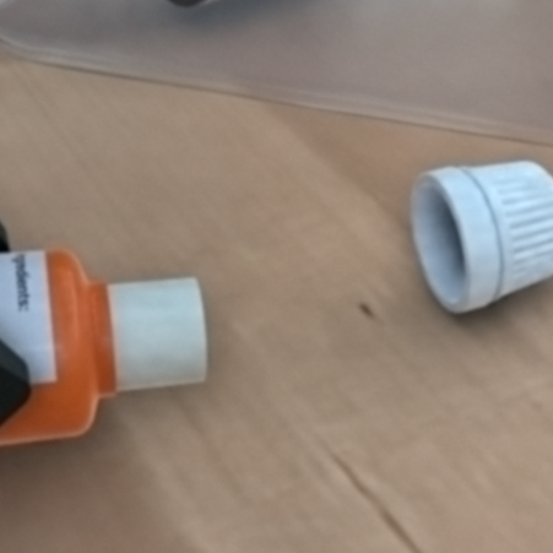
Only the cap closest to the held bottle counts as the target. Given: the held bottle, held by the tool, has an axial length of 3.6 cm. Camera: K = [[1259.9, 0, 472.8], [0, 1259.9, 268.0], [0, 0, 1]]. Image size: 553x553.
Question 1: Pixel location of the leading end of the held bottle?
(198, 329)
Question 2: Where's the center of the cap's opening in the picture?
(438, 243)
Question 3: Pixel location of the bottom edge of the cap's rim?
(453, 302)
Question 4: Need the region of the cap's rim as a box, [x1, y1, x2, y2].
[414, 184, 465, 302]
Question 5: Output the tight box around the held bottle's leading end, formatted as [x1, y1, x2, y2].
[191, 277, 206, 381]
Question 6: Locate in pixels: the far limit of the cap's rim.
(419, 249)
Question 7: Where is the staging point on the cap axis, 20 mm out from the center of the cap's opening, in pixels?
(278, 283)
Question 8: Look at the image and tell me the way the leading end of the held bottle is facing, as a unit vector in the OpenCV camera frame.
[0.94, -0.08, 0.32]
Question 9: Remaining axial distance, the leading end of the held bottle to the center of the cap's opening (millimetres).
31.1 mm
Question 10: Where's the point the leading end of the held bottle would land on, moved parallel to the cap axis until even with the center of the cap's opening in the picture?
(467, 260)
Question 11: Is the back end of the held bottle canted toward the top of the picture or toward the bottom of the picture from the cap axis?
up
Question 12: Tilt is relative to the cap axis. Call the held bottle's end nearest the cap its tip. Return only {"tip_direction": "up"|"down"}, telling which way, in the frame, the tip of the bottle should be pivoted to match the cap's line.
{"tip_direction": "up"}
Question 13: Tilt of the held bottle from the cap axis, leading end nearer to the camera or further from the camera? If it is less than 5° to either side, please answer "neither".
neither
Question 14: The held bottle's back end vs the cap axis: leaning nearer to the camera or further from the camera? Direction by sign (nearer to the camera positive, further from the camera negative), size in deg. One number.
-3
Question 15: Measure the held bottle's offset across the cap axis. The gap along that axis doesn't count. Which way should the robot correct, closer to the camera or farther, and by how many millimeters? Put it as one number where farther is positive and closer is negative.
+7.6 mm
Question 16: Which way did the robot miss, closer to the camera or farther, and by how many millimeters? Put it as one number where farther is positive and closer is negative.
-7.6 mm
